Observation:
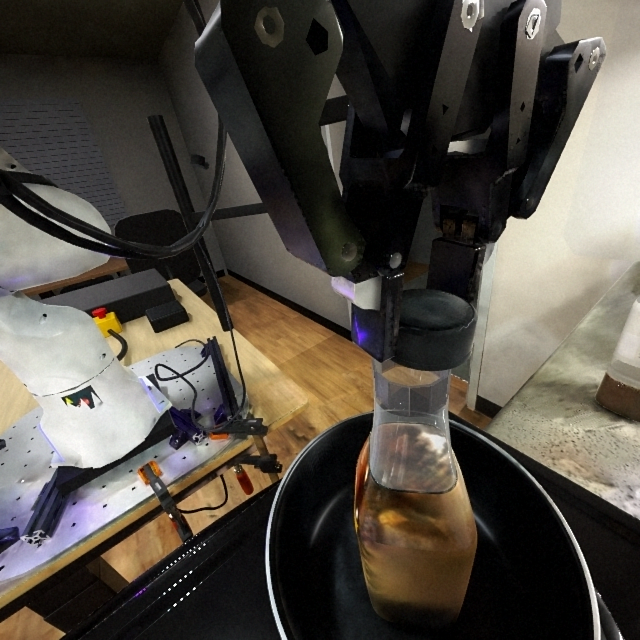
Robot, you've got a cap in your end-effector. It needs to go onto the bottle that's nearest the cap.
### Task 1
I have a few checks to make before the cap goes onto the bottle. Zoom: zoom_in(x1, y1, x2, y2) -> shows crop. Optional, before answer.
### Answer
zoom_in(310, 250, 500, 440)
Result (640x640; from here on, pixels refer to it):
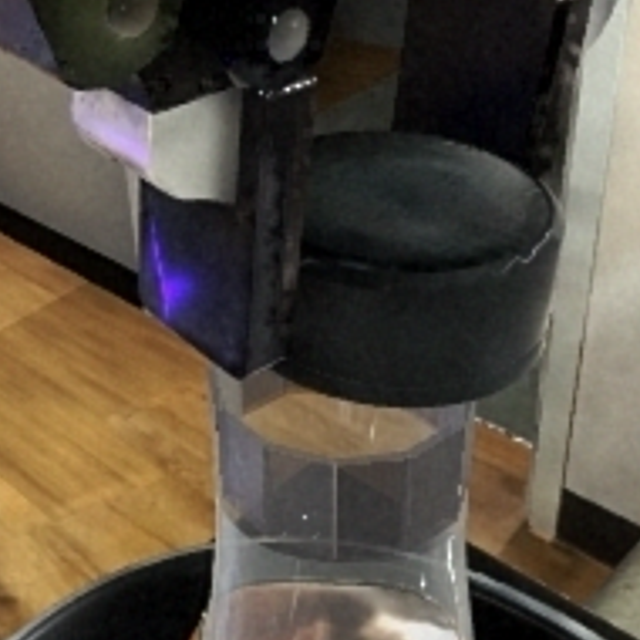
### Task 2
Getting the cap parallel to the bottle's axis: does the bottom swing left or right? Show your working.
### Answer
Bottom at [379, 316]
10 mm back along its center line: [386, 254]
If it were straight, that would be at [381, 252]
The difference has a component of 4.8 px right
At about 8.17 px/mm, that's 4.8 / 8.17 = 0.6 mm
Its back end leans asin(0.6 / 10) = 3° that way, so its bottom points left
Answer: right
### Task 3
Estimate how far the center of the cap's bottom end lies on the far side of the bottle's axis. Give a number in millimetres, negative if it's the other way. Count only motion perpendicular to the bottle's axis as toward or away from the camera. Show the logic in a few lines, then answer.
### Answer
Bottom at [379, 316], bottle at [336, 376]
Gap along the axis ≈ 6.0 mm
Pushed straight on, it lands at [378, 352]
Its miss has a component of 26.9 px away from the camera
Scale that way ≈ 4.43 px/mm
Offset = 26.9 / 4.43 = 6.1 mm
Answer: 6.1
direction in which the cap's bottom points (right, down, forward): [0.10, 0.85, 0.52]
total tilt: 4°
